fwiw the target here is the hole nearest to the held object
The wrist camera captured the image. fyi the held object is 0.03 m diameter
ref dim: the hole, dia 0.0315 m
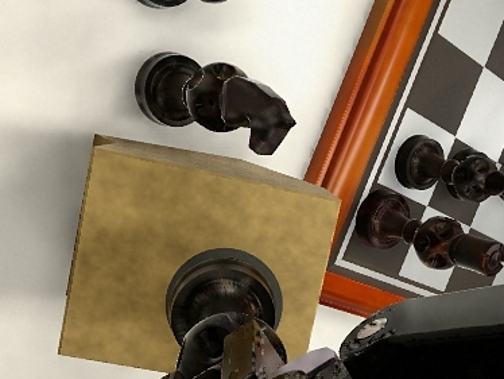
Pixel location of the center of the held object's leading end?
(222, 308)
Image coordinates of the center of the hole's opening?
(224, 305)
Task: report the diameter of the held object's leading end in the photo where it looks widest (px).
106
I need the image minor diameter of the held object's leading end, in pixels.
99
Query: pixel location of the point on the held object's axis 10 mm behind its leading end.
(223, 319)
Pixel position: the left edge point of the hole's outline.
(175, 306)
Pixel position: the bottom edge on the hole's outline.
(225, 352)
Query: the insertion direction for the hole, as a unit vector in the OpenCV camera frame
[-0.12, -0.19, 0.97]
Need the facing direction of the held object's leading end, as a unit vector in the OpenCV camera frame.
[-0.16, -0.27, 0.95]
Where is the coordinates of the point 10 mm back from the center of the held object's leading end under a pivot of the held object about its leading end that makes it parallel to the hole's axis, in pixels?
(222, 316)
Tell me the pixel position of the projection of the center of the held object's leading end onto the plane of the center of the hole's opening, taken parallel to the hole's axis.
(223, 286)
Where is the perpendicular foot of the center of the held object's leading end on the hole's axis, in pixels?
(223, 329)
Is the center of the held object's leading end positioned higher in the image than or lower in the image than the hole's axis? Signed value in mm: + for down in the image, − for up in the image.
-6.2
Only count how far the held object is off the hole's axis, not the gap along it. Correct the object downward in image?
Yes
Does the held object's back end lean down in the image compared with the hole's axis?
Yes
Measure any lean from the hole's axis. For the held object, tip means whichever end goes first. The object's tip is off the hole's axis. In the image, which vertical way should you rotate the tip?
Down
